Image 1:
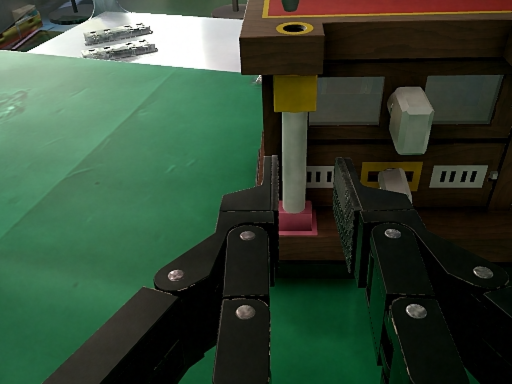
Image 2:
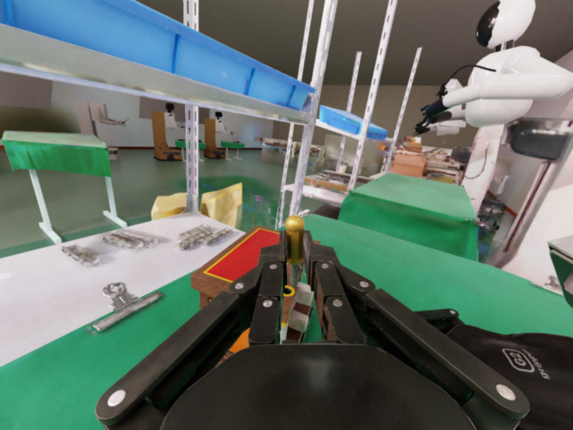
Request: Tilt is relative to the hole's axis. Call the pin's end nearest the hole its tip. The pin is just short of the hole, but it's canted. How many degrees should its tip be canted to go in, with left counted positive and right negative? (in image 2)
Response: +6.9°
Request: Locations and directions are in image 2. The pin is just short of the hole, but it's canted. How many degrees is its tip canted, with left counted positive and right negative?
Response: -6.9°
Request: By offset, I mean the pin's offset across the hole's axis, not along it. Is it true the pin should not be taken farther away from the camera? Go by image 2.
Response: No
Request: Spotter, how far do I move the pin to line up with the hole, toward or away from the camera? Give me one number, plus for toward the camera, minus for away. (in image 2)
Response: -2.7 mm
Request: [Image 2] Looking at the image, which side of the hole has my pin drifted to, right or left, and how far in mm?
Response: Right, 5.3 mm
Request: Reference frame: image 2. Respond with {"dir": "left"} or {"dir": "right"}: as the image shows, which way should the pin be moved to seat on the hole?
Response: {"dir": "left"}
